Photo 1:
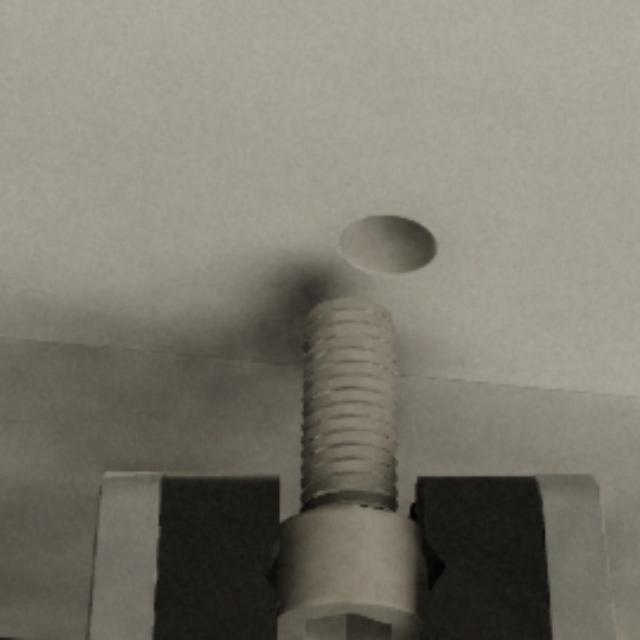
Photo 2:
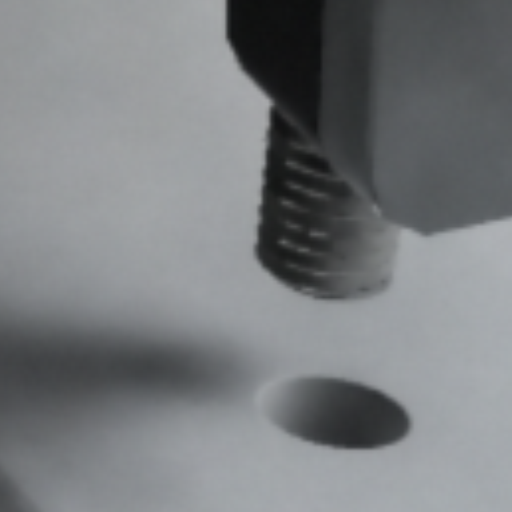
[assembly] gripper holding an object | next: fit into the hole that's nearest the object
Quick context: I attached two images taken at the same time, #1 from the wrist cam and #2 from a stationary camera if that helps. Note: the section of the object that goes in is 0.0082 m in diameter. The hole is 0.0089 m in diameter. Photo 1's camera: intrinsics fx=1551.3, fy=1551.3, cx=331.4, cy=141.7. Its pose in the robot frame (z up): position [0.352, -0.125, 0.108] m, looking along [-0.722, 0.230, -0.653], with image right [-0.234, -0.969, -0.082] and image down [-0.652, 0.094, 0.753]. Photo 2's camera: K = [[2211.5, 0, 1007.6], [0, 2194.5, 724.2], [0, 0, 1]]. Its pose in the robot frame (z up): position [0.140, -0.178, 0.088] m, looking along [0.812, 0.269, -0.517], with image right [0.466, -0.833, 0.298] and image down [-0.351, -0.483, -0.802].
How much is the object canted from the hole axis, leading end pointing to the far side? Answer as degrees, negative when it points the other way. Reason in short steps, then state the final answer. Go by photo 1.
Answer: If it were straight, the object would be seen about 56° from end-on
It's seen about 61° from end-on
Its tail end leans 61 - 56 = 5° to the far side, so its leading end points to the near side
So: -5
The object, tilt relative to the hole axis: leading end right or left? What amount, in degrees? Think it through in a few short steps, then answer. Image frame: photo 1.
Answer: Leading end at (349, 320)
20 mm back along its center line: (348, 532)
If it were straight, that would be at (331, 522)
The difference has a component of 18.1 px right
At about 12.13 px/mm, that's 18.1 / 12.13 = 1.5 mm
Its tail end leans asin(1.5 / 20) = 4° that way, so its leading end points left
So: left, 4°
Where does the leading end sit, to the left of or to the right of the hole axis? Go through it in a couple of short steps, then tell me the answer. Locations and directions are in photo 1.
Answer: Leading end at (349, 320), hole at (387, 246)
Gap along the axis ≈ 8.5 mm
Pushed straight in, it lands at (356, 246)
Its miss has a component of 31.0 px left
Scale that way ≈ 10.65 px/mm
Offset = 31.0 / 10.65 = 2.9 mm
So: left
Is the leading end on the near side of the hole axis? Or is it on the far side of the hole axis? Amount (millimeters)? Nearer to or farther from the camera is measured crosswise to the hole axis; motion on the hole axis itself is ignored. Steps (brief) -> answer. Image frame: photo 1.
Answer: Photo 1: leading end at (349, 320), hole at (387, 246)
Photo 2: leading end at (324, 267), hole at (334, 410)
Let g be the gap along the axis, d the offset away from photo 1's camera, and s the offset to the right in photo 1
s ≈ -2.9 mm
In photo 1 it looks 6.9 mm out along the axis: 0.8 g + 0.6 d + 0.01 s = 6.9
In photo 2 it looks 8.5 mm out along the axis: 0.88 g - 0.27 d - 0.38 s = 8.5
Solving: g = 8.5 mm, d = 0.2 mm
So: far side, 0.2 mm
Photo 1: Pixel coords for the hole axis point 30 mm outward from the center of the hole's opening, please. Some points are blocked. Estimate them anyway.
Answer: (365, 541)
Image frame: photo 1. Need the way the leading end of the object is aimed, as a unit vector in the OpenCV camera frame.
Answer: [0.01, -0.81, 0.59]
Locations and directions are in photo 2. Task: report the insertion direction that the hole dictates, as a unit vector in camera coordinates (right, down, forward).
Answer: [-0.30, 0.80, 0.52]
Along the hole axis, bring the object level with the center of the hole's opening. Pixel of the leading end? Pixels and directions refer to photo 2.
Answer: (306, 388)
